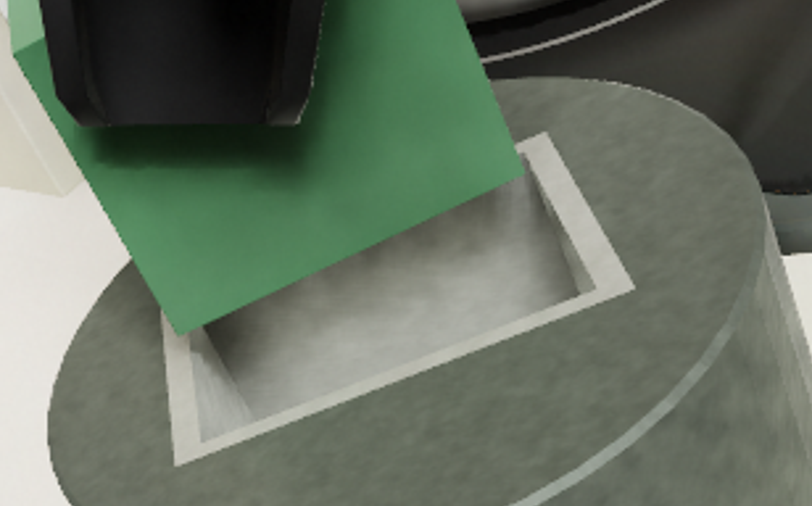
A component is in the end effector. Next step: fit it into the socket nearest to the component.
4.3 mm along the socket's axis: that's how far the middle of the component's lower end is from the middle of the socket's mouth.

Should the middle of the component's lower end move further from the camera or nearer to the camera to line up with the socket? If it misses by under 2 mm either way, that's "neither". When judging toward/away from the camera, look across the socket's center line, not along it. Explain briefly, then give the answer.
Bottom at (321, 199), socket at (368, 292)
Gap along the axis ≈ 4.3 mm
Pushed straight in, it lands at (335, 229)
Its miss has a component of 70.6 px further from the camera
Scale that way ≈ 5.09 px/mm
Offset = 70.6 / 5.09 = 13.9 mm
=> nearer
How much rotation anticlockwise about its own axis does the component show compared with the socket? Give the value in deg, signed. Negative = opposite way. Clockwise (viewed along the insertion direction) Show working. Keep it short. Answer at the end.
Across its bottom, its midline runs from (163, 275) to (487, 119)
Matched to the socket, that would run from (161, 268) to (490, 125)
So it's rolled about 4° anticlockwise
=> 4
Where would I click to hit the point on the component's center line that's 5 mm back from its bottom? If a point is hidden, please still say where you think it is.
(303, 163)
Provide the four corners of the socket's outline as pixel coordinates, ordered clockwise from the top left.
(183, 294), (523, 151), (597, 289), (200, 443)
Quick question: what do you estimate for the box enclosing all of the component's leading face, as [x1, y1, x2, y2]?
[149, 72, 526, 337]
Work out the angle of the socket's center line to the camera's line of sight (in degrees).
56
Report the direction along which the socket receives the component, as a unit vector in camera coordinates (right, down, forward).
[0.47, 0.74, 0.48]
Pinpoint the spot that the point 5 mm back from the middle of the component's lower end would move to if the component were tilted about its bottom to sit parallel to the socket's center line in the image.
(303, 163)
